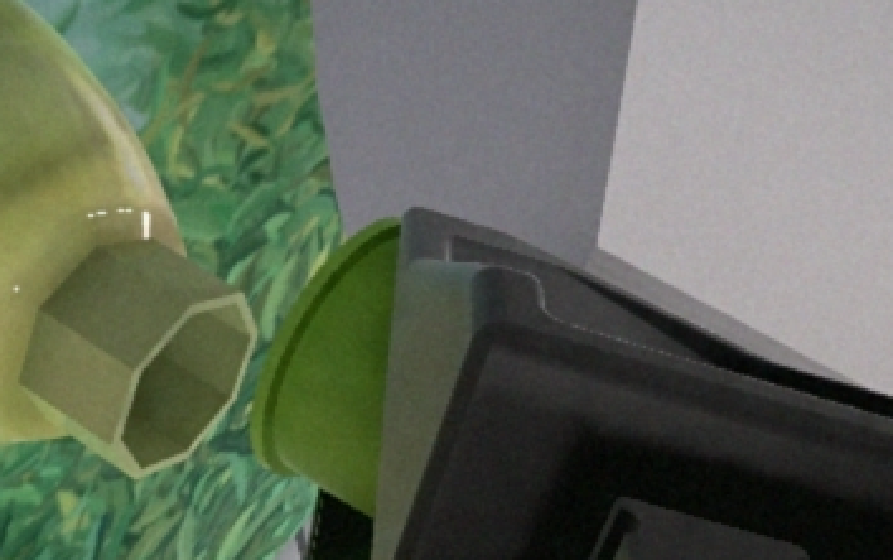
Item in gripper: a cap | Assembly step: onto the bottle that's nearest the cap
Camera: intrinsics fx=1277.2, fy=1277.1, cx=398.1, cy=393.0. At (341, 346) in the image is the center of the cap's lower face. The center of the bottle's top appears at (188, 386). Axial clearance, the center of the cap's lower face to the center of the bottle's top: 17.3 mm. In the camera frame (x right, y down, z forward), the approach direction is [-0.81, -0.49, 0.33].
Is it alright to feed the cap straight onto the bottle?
No. Move the cap 13.7 mm down in the image and 6.7 mm away from the camera. Then push it straight on.
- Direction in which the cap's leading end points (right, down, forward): [-0.81, -0.47, 0.34]
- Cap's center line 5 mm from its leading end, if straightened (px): (376, 367)
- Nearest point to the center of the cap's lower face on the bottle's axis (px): (298, 457)
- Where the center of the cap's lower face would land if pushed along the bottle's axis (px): (226, 277)
